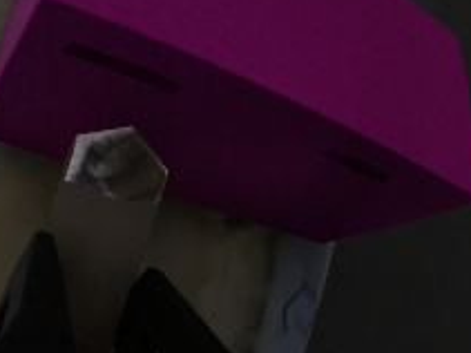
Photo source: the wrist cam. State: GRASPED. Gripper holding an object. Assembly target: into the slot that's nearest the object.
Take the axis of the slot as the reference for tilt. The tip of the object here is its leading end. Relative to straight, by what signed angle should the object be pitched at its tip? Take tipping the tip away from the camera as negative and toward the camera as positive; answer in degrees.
-11°

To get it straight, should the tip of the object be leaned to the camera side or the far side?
Lean it 11° to the far side.

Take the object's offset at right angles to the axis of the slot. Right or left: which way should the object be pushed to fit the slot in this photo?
It should be pushed to the left.

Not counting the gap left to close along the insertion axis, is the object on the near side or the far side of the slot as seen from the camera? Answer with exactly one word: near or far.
far

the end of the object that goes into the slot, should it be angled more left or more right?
left

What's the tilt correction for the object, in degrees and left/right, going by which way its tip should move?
7° left
